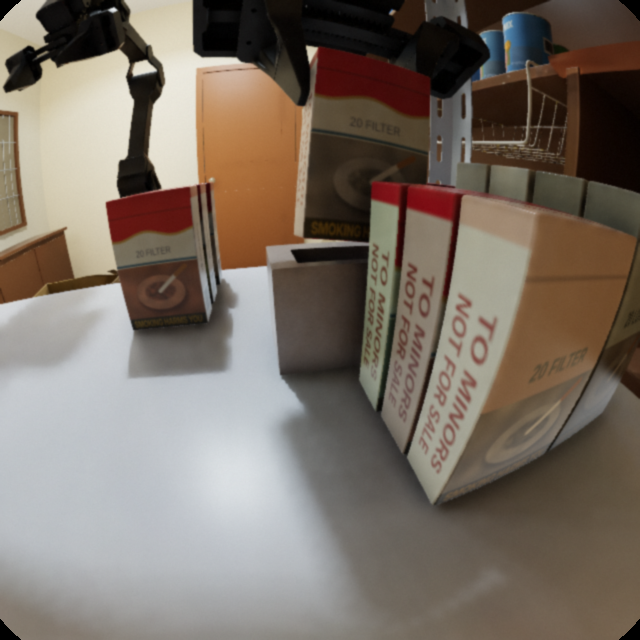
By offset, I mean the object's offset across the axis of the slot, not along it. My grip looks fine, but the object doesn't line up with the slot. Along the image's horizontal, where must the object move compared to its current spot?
To the left of it.

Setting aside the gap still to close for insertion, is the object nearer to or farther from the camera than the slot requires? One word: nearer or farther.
nearer

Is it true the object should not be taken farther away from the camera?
No

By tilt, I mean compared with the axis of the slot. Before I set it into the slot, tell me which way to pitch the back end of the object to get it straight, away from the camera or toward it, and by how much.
Toward the camera by 10°

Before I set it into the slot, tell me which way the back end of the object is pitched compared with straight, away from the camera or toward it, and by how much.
Away from the camera by 10°

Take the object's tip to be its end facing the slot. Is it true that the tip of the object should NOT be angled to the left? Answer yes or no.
yes

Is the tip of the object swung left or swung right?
It's swung left.
